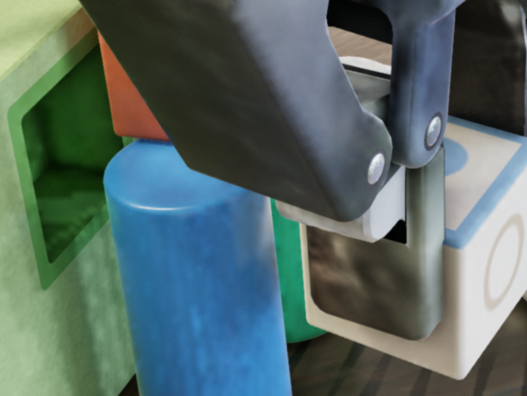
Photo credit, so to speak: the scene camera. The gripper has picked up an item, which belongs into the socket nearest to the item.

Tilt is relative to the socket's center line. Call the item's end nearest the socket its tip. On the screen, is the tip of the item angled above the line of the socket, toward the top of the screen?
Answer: Yes

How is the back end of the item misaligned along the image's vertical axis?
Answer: Tilted down

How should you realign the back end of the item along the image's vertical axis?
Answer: Tilt it up

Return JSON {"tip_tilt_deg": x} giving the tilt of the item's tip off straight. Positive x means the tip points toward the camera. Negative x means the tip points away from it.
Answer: {"tip_tilt_deg": -3}

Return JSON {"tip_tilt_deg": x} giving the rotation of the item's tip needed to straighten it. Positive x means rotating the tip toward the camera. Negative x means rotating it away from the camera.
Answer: {"tip_tilt_deg": 3}

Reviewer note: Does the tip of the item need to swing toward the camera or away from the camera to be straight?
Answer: The tip needs to swing 3° toward the camera.

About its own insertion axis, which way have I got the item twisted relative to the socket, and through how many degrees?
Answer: Counterclockwise, through 6 degrees.

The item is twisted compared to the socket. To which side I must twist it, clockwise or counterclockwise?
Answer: Clockwise

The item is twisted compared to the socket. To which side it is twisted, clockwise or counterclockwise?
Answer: Counterclockwise

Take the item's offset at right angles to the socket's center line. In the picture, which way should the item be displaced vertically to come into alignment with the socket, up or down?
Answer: Up

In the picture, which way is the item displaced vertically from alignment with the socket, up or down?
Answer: Down

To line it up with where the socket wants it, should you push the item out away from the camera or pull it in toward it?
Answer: Pull in

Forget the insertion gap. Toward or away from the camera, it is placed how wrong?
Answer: Too far away from the camera

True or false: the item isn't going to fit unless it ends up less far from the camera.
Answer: True
